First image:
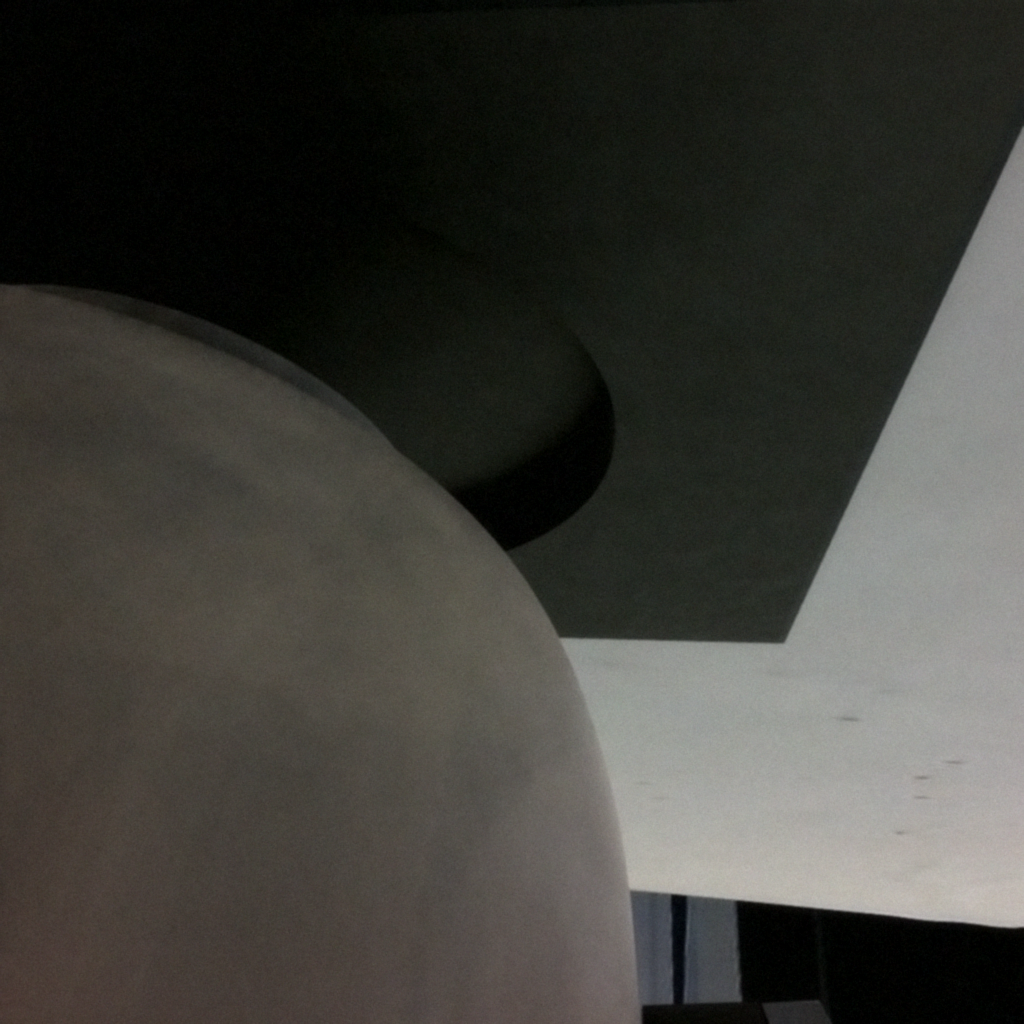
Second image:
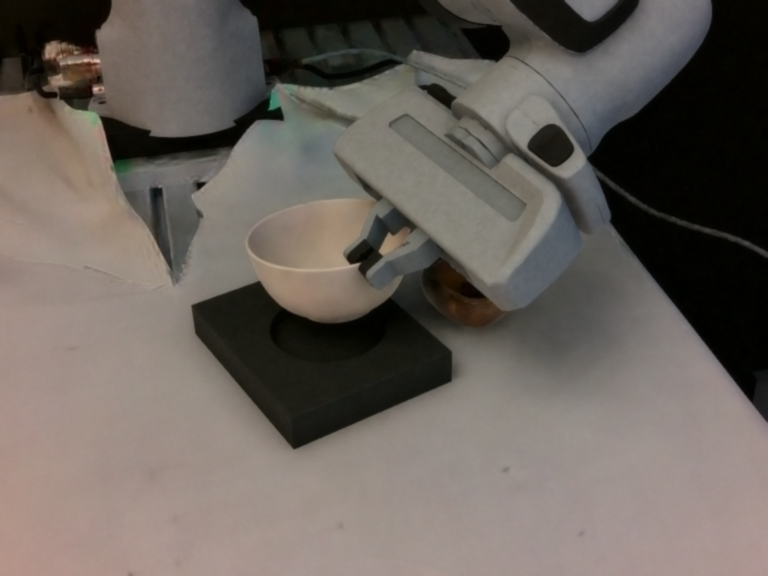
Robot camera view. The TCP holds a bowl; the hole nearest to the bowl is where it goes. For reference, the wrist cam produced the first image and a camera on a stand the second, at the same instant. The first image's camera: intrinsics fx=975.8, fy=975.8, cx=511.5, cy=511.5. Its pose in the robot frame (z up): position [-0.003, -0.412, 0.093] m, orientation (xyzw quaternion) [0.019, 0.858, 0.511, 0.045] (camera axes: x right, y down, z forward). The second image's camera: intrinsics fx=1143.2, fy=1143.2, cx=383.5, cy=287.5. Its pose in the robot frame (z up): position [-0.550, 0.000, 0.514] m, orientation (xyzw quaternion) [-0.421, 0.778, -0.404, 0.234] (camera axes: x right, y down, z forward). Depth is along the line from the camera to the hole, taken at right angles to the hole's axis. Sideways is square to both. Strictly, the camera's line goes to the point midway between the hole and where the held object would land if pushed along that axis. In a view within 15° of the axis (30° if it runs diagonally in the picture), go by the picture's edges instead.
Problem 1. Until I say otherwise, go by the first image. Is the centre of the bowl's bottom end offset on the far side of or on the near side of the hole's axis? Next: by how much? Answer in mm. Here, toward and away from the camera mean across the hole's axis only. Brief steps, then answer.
The first image: leading end at [181, 452], hole at [280, 431]
The second image: leading end at [337, 305], hole at [328, 326]
Let g be the gap along the axis, d the offset away from the first image's camera, and s the offset to the right in the first image
s ≈ -10.3 mm
In the first image it looks 4.4 mm out along the axis: 0.86 g + 0.52 d + 0.02 s = 4.4
In the second image it looks 8.0 mm across the axis (right is positive): -1.0 d + 0.05 s = 8.0
Solving: g = 10.5 mm, d = -8.5 mm
=> 8.5 mm to the near side
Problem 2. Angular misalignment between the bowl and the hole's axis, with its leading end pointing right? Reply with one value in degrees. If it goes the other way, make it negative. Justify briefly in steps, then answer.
Leading end at [181, 452]
30 mm back along its center line: [72, 712]
If it were straight, that would be at [113, 718]
The difference has a component of 42.9 px left
At about 11.15 px/mm, that's 42.9 / 11.15 = 3.8 mm
Its rear end leans asin(3.8 / 30) = 7° that way, so its leading end points right
=> 7
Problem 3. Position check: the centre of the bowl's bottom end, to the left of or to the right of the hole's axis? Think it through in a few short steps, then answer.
Leading end at [181, 452], hole at [280, 431]
Gap along the axis ≈ 10.6 mm
Pushed straight in, it lands at [201, 373]
Its miss has a component of 89.1 px left
Scale that way ≈ 8.64 px/mm
Offset = 89.1 / 8.64 = 10.3 mm
=> left
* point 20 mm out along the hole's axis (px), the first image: [250, 576]
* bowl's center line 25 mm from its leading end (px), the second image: [334, 274]
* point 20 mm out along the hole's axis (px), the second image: [326, 303]
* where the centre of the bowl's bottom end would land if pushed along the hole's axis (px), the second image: [338, 317]
